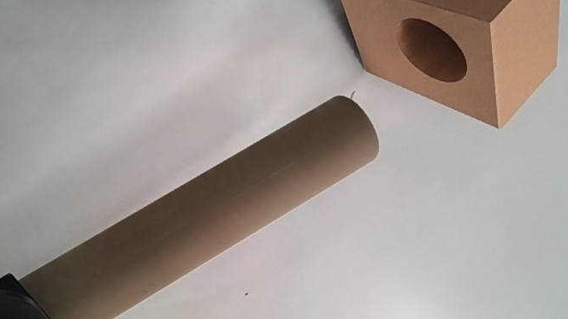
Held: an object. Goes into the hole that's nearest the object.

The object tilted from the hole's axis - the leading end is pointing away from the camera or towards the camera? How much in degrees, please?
Away, 2°
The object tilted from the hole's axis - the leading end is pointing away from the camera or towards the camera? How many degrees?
Away, 2°
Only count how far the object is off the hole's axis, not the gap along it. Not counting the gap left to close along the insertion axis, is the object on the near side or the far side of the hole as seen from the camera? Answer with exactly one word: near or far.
far
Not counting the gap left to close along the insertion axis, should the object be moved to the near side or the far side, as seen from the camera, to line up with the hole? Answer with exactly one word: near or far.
near
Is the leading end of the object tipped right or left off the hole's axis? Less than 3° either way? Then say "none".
Right
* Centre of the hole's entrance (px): (429, 51)
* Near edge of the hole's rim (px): (446, 33)
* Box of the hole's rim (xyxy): [395, 17, 467, 82]
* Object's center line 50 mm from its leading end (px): (235, 199)
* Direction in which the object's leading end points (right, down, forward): [0.86, -0.50, 0.14]
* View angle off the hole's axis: 60°
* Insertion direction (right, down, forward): [0.69, -0.71, 0.13]
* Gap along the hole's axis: 37 mm
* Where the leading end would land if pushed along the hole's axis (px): (427, 53)
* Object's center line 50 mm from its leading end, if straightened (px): (259, 230)
